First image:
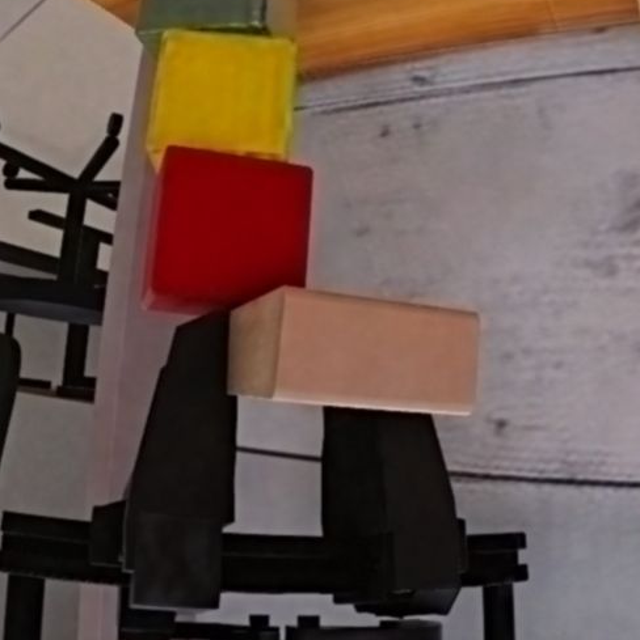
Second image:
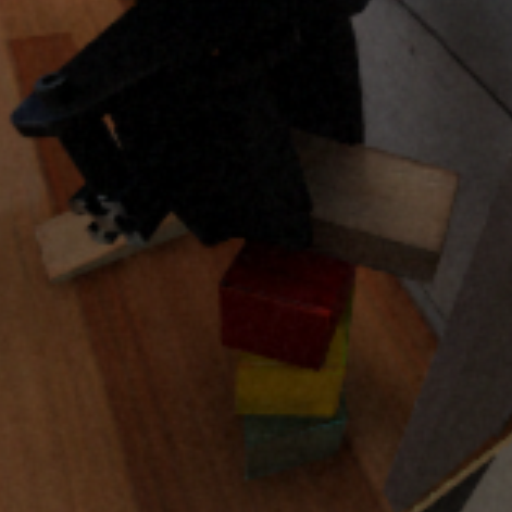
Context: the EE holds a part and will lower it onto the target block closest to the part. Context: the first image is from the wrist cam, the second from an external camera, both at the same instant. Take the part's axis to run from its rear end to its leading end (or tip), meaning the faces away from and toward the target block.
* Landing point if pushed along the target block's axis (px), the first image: [292, 313]
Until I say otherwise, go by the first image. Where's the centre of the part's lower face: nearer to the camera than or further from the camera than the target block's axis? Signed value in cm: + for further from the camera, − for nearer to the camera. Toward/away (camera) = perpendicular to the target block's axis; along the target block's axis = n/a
-0.6
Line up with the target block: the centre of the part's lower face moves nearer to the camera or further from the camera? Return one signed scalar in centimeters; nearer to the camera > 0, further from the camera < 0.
-0.6
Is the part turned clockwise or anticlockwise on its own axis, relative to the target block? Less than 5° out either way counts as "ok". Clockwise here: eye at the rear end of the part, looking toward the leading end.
ok
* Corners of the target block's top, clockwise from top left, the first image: [148, 292], [305, 311], [268, 324], [139, 309]
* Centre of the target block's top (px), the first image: [215, 310]
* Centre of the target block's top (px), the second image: [298, 251]
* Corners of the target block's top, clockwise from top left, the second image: [270, 195], [367, 222], [330, 316], [215, 285]
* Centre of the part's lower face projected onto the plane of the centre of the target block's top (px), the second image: [288, 203]
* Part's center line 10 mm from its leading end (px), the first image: [286, 375]
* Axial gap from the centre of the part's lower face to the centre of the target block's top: 0.2 cm
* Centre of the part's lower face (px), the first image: [291, 324]
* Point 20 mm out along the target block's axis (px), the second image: [302, 201]
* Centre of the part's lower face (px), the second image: [288, 198]
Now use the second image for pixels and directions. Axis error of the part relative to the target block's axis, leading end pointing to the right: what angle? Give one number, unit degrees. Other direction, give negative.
0
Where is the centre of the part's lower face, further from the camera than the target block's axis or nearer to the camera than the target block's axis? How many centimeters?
Further, 1.6 cm
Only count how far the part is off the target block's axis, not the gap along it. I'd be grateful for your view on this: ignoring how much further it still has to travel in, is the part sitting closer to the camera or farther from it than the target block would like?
farther
